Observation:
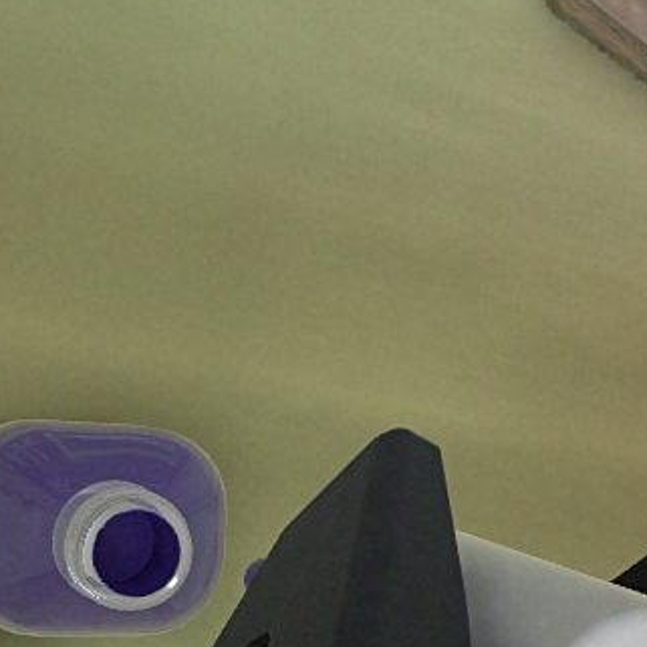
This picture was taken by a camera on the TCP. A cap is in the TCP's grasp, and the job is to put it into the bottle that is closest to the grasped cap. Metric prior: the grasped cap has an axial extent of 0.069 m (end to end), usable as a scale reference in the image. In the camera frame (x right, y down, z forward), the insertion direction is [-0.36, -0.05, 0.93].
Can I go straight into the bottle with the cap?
Not yet. Shift the cap 6.4 mm left. Then push it straight in.
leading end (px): [260, 577]
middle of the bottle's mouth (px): [137, 553]
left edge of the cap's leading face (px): [239, 578]
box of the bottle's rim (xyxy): [93, 510, 179, 596]
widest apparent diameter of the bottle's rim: 88 px
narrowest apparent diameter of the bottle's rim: 84 px
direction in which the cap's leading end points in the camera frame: [-0.36, -0.05, 0.93]
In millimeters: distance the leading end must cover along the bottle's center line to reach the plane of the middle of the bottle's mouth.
Can't tell exactly from nearly end-on: about 14 to 31 mm. A side view would help.
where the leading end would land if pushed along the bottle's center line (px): [197, 549]
